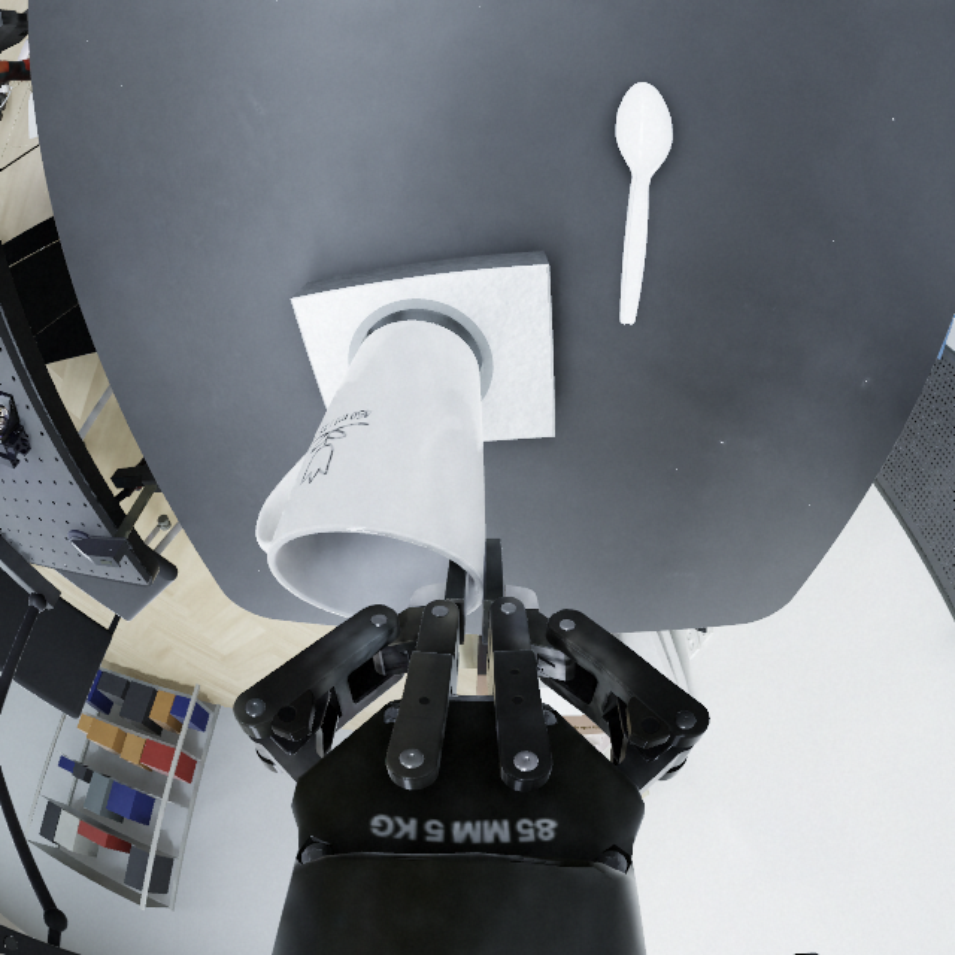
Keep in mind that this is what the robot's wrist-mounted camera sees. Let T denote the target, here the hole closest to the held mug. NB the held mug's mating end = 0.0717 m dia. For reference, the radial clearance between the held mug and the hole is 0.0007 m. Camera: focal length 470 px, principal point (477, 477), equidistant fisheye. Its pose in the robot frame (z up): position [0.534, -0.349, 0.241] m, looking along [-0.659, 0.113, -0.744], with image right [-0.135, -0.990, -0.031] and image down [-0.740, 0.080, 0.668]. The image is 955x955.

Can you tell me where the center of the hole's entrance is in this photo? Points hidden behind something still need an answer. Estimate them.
(419, 367)

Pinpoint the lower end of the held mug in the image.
(417, 371)

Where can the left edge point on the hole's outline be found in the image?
(358, 351)

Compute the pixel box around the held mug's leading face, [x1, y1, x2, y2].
[356, 319, 479, 415]

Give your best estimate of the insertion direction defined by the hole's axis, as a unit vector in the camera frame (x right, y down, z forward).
[0.03, -0.67, 0.74]

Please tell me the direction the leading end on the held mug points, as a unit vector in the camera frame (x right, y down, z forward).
[0.04, -0.78, 0.62]

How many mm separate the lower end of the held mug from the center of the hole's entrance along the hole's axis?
12 mm

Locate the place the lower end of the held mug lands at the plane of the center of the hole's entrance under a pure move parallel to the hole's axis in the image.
(419, 361)

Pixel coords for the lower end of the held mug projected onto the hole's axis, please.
(416, 377)

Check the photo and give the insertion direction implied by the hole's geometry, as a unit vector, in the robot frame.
[0.00, 0.00, -1.00]

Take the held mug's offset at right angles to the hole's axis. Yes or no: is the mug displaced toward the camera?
Yes

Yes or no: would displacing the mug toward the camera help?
No

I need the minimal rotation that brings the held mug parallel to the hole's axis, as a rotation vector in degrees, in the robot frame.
[2, 9, 0]

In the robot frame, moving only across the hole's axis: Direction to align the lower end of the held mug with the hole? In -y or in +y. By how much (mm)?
+y, 1 mm

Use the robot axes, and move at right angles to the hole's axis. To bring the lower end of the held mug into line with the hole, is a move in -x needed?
Yes

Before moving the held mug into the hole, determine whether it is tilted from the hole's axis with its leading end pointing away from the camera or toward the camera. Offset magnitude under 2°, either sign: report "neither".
Toward

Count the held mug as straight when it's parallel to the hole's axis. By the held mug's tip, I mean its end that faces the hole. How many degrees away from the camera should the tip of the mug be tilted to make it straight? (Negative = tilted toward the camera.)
9.3°

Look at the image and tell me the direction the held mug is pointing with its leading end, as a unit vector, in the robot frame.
[0.16, -0.04, -0.99]
